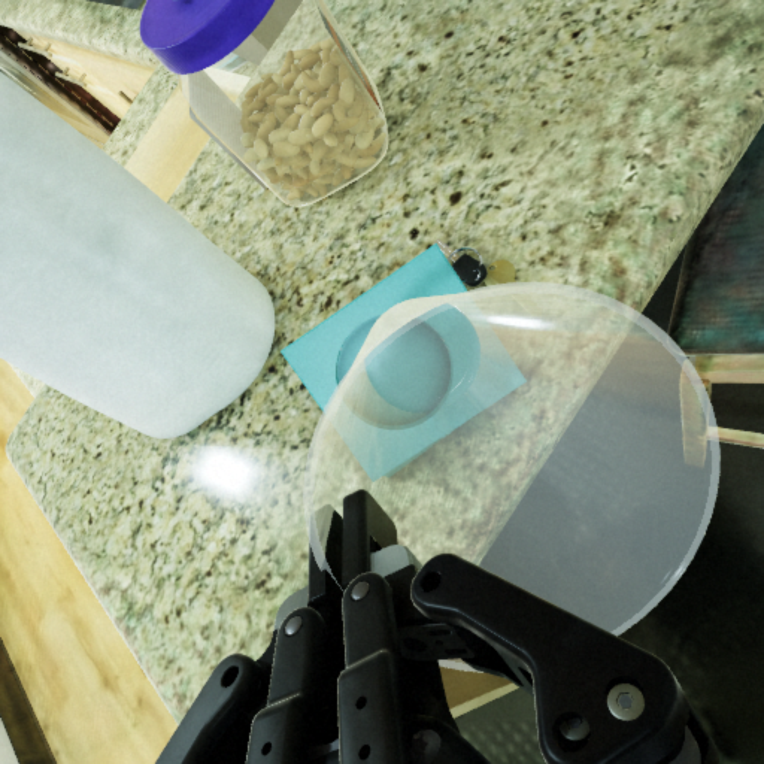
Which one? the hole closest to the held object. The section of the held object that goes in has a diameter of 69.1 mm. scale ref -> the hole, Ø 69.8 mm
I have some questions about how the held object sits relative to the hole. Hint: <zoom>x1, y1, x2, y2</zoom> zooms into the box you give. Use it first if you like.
<zoom>200, 210, 550, 560</zoom>
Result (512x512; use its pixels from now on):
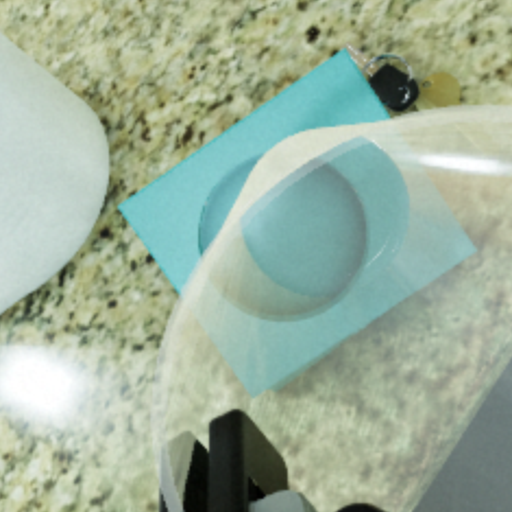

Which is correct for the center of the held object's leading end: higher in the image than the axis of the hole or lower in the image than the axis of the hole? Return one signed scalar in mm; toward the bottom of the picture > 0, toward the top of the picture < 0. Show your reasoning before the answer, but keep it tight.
Leading end at (323, 212), hole at (283, 237)
Gap along the axis ≈ 4.4 mm
Pushed straight in, it lands at (323, 211)
Its miss has a component of 26.4 px toward the top of the picture
Scale that way ≈ 2.46 px/mm
Offset = 26.4 / 2.46 = 10.7 mm
So: -10.7

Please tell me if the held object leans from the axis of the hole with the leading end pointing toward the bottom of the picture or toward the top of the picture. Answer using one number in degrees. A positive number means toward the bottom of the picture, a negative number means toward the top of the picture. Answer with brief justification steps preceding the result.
Leading end at (323, 212)
50 mm back along its center line: (343, 241)
If it were straight, that would be at (332, 227)
The difference has a component of 14.8 px toward the bottom of the picture
At about 2.93 px/mm, that's 14.8 / 2.93 = 5.1 mm
Its tail end leans asin(5.1 / 50) = 6° that way, so its leading end points toward the top of the picture
So: -6

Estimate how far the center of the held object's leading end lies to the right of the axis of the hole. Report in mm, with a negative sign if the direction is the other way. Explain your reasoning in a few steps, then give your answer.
Leading end at (323, 212), hole at (283, 237)
Gap along the axis ≈ 4.4 mm
Pushed straight in, it lands at (323, 211)
Its miss has a component of 39.3 px right
Scale that way ≈ 2.46 px/mm
Offset = 39.3 / 2.46 = 16.0 mm
So: +16.0

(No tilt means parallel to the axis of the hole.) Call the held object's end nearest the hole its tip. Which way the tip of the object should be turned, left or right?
It should be turned to the right.

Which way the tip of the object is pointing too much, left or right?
It points too much to the left.
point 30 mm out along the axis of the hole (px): (284, 248)
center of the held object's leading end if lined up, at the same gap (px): (283, 239)
